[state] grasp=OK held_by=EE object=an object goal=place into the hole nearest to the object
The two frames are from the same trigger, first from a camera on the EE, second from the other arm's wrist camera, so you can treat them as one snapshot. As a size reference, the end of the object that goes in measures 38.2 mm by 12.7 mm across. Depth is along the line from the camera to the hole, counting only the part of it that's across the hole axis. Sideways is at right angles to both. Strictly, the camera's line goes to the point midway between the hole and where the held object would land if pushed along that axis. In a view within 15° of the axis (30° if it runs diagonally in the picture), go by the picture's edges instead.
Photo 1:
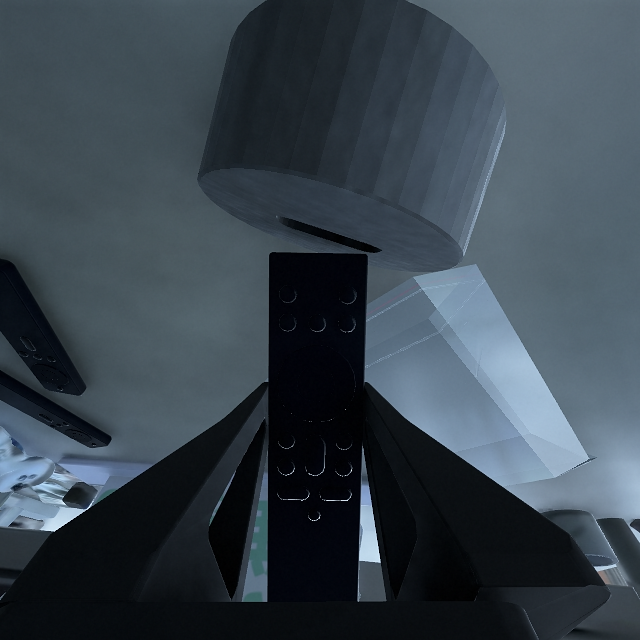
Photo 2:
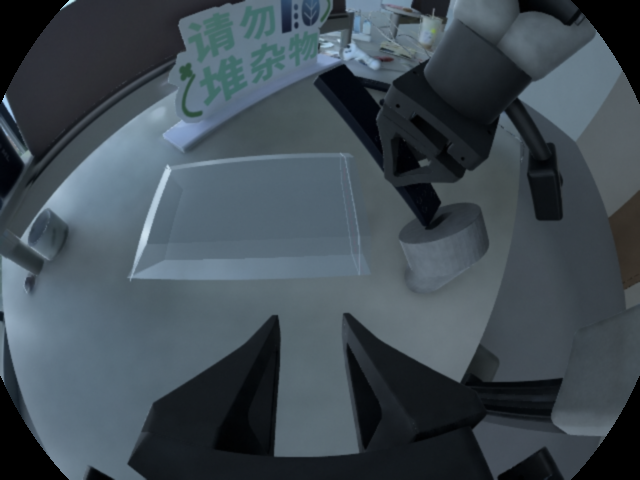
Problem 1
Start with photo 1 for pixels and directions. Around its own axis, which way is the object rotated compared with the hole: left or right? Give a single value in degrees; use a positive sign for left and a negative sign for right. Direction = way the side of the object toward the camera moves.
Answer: 6
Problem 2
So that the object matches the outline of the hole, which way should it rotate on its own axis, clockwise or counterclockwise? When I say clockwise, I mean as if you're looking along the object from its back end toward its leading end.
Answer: clockwise
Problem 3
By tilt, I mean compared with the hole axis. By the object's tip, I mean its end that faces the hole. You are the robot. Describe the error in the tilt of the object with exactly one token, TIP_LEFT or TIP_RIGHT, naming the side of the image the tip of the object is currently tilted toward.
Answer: TIP_LEFT
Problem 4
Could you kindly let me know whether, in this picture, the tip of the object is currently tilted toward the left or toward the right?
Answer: The tip is tilted toward the left.
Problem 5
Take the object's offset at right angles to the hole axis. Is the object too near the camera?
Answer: No
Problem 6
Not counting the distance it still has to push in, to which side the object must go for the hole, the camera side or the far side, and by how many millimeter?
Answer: To the camera side, 8 mm.
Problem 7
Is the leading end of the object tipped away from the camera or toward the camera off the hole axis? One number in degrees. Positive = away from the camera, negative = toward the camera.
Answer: 1
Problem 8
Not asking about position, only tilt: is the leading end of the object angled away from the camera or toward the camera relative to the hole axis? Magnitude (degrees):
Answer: away, 1 degree
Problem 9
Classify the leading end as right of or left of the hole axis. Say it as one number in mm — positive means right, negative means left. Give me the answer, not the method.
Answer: -2
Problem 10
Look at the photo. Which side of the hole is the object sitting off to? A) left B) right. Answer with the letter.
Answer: A
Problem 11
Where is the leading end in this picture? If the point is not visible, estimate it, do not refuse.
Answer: (318, 254)
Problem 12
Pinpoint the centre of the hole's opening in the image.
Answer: (329, 236)
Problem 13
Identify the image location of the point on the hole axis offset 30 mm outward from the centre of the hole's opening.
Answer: (306, 313)
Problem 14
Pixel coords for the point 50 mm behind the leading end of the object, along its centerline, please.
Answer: (316, 377)
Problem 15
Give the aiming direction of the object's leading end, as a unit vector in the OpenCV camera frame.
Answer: [0.02, -1.00, -0.08]
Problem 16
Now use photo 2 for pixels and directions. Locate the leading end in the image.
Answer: (432, 214)
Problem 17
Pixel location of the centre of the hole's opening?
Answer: (438, 220)
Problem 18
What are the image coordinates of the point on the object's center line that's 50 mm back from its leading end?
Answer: (407, 175)
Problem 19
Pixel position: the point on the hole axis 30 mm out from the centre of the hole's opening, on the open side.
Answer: (428, 193)
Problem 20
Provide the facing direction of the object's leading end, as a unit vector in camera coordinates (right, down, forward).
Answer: [0.64, 0.71, 0.30]
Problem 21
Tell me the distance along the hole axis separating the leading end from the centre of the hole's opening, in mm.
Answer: 6 mm
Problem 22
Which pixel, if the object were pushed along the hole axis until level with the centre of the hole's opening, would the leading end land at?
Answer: (434, 220)
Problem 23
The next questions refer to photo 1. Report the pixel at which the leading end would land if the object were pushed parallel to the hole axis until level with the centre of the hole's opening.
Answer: (323, 238)
